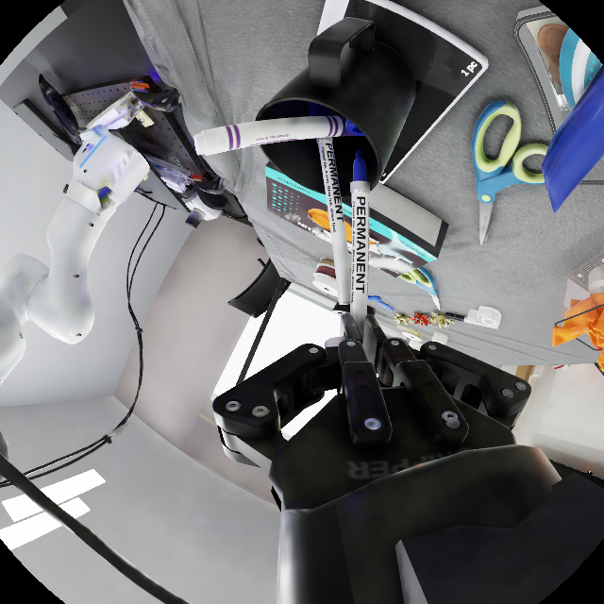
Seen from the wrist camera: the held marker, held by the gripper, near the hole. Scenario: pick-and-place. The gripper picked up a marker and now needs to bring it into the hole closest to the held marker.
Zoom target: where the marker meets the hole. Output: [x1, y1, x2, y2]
[310, 110, 410, 210]
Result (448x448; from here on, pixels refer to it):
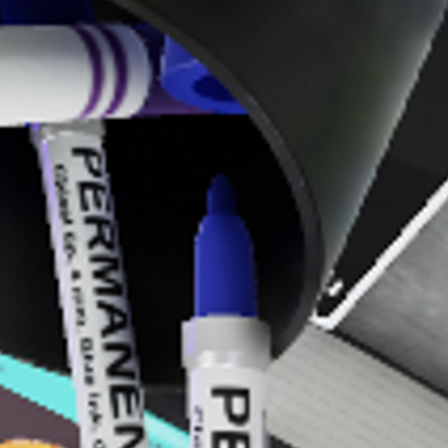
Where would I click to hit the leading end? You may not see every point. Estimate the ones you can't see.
(220, 175)
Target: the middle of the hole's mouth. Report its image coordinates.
(227, 89)
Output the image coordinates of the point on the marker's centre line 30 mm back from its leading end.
(226, 375)
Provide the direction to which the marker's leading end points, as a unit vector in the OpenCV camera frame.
[0.00, -0.98, -0.19]
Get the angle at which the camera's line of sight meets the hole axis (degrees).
66°
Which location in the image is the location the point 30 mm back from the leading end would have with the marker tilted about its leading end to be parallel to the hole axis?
(205, 375)
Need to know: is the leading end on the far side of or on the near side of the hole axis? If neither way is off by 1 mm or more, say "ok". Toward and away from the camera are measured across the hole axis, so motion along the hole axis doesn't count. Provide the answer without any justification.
Far side
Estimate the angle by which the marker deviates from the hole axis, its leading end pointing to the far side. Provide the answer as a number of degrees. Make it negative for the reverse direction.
2
